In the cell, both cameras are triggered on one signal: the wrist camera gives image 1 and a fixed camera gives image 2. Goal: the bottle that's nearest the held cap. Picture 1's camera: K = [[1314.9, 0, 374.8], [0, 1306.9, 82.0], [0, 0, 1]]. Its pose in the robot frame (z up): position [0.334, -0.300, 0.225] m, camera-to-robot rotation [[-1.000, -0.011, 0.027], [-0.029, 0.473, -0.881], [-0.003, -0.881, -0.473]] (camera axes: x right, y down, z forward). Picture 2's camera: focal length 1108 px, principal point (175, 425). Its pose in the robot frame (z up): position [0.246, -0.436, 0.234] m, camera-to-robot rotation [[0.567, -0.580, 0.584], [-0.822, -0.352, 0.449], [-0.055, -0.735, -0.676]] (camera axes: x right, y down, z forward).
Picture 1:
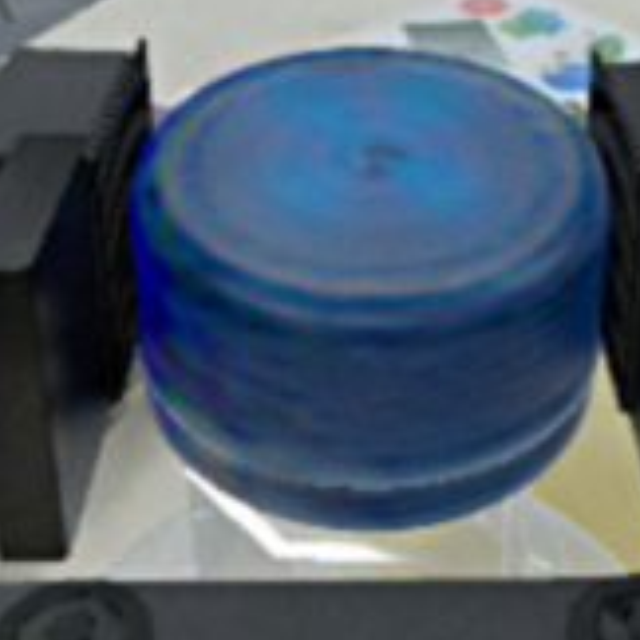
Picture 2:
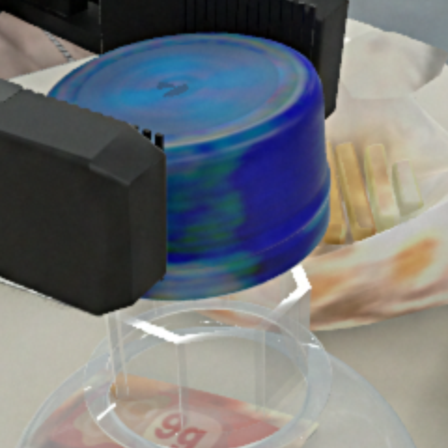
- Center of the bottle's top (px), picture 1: (363, 430)
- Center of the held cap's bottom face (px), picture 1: (367, 354)
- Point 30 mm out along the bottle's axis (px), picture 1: (360, 70)
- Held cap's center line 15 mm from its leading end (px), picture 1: (371, 184)
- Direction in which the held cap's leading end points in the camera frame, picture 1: [-0.02, 0.85, 0.53]
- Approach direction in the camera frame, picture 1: [0.00, 0.88, 0.47]
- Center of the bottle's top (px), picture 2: (202, 277)
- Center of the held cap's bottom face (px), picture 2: (194, 224)
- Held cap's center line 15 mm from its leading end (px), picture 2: (179, 105)
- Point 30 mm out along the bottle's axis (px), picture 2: (191, 37)
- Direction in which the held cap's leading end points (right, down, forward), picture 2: [0.12, 0.74, 0.66]
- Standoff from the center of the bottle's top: 7.5 mm
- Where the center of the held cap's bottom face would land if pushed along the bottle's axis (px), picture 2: (197, 277)
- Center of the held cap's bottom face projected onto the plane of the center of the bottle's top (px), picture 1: (368, 434)
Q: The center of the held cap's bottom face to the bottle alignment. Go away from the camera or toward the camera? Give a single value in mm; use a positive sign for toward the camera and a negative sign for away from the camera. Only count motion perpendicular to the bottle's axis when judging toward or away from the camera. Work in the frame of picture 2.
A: 0.0
